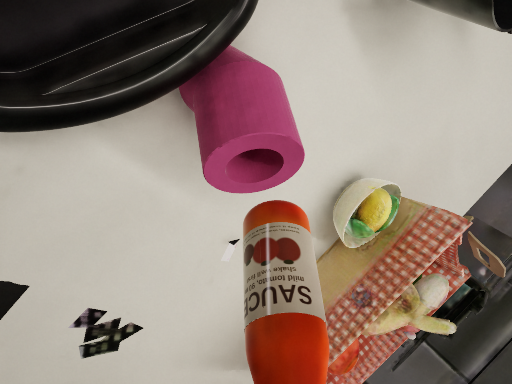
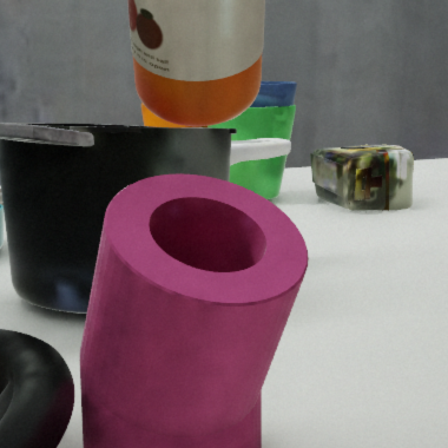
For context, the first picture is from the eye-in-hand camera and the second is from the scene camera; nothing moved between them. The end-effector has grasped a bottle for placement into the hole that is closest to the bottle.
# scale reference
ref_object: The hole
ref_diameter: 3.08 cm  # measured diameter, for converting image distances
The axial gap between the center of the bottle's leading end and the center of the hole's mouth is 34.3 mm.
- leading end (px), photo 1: (274, 215)
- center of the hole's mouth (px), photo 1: (254, 167)
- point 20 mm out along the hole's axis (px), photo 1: (262, 200)
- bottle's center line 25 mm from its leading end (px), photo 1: (279, 264)
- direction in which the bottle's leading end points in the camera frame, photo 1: [-0.04, -0.74, 0.67]
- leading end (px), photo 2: (198, 100)
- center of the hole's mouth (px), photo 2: (208, 232)
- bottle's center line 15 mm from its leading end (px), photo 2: (197, 43)
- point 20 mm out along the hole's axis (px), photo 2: (226, 168)
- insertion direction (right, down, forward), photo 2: [-0.22, 0.78, 0.59]
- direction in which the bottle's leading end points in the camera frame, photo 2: [0.01, 0.73, 0.69]
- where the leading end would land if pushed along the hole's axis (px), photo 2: (170, 215)
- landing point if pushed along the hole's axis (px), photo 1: (259, 154)

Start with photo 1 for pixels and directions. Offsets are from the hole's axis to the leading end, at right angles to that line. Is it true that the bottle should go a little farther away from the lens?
Yes

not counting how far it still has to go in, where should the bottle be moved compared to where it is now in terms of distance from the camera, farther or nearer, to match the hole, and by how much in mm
farther, 10.2 mm

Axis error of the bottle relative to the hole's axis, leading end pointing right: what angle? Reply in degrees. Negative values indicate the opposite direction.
+7

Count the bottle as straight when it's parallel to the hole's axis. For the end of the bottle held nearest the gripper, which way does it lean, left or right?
left

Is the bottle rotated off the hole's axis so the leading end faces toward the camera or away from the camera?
away

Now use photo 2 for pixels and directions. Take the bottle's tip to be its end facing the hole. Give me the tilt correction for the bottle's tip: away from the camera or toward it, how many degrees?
Toward the camera, 8°

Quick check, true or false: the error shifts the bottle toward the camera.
False

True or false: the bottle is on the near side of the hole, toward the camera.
False
